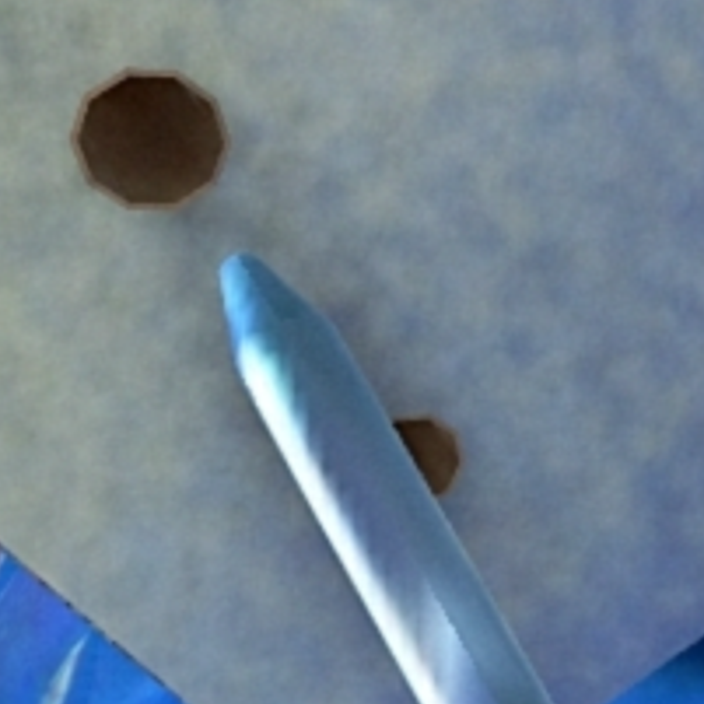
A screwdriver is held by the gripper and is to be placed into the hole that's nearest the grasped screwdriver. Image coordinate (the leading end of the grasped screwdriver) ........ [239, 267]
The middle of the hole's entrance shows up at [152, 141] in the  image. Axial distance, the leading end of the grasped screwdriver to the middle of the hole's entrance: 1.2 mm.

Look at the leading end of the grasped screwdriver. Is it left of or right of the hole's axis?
Right

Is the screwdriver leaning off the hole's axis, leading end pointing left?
Yes

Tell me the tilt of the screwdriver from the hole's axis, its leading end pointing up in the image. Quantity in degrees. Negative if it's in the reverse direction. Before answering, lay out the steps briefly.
Leading end at [239, 267]
20 mm back along its center line: [396, 541]
If it were straight, that would be at [352, 438]
The difference has a component of 128.2 px down in the image
At about 17.14 px/mm, that's 128.2 / 17.14 = 7.5 mm
Its back end leans asin(7.5 / 20) = 22° that way, so its leading end points up in the image
Answer: +22

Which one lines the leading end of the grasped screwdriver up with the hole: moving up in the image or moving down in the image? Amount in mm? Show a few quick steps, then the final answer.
Leading end at [239, 267], hole at [152, 141]
Gap along the axis ≈ 1.2 mm
Pushed straight in, it lands at [233, 258]
Its miss has a component of 133.4 px down in the image
Scale that way ≈ 19.08 px/mm
Offset = 133.4 / 19.08 = 7.0 mm
Answer: 7.0 mm up

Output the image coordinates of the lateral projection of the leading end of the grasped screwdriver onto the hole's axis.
[158, 150]

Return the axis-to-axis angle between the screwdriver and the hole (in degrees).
22
